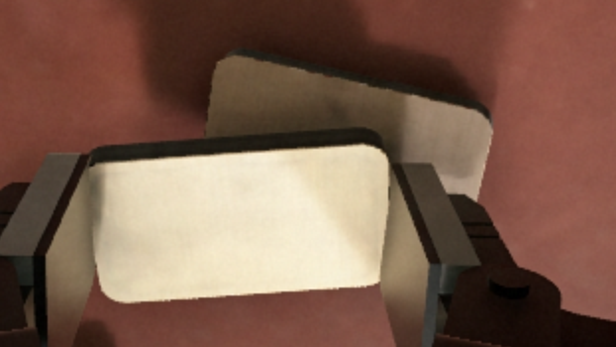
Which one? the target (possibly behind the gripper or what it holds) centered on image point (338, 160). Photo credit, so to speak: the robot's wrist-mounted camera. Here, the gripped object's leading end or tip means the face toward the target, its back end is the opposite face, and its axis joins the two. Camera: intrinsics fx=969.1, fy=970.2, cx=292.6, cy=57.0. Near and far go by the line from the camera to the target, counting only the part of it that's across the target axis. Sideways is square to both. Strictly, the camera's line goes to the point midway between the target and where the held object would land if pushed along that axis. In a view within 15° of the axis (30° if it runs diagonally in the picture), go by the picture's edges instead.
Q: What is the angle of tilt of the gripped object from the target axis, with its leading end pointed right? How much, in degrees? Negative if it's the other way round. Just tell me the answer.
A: -20

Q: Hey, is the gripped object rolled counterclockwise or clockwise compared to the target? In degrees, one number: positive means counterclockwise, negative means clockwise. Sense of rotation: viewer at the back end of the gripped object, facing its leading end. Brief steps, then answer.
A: Across its leading end, its midline runs from [94, 218] to [386, 197]
Matched to the target, that would run from [92, 195] to [384, 221]
So it's rolled about 12° counterclockwise
Answer: +12

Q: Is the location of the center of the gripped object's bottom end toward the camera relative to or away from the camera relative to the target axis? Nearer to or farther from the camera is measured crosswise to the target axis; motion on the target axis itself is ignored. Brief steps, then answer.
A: Leading end at [240, 208], target at [338, 160]
Gap along the axis ≈ 11.5 mm
Pushed straight on, it lands at [258, 181]
Its miss has a component of 59.4 px away from the camera
Scale that way ≈ 5.29 px/mm
Offset = 59.4 / 5.29 = 11.2 mm
Answer: Away

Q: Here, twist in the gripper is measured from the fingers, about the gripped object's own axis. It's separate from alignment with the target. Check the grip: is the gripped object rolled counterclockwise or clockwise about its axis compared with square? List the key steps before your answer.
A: Across its leading end, its midline runs from [94, 218] to [386, 197]
Square in the fingers, that would run from [92, 204] to [385, 211]
So it's rolled about 7° counterclockwise
Answer: Counterclockwise

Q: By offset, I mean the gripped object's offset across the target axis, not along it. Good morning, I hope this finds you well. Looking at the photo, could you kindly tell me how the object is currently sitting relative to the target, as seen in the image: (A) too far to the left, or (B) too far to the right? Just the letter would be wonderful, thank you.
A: A

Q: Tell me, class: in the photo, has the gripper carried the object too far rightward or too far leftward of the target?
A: It has carried it too far leftward.

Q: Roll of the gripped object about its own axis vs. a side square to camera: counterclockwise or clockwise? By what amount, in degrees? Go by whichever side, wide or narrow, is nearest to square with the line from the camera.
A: 7 degrees counterclockwise

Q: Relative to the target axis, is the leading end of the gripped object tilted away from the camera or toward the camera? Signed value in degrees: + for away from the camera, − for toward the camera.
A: -6

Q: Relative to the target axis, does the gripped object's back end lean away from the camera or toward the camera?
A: Away
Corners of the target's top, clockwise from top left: [214, 48], [499, 113], [461, 272], [193, 202]
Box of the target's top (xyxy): [193, 48, 499, 272]
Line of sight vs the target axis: 24 degrees
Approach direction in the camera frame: [0.23, -0.26, 0.94]
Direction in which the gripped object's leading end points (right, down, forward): [-0.03, -0.50, 0.87]
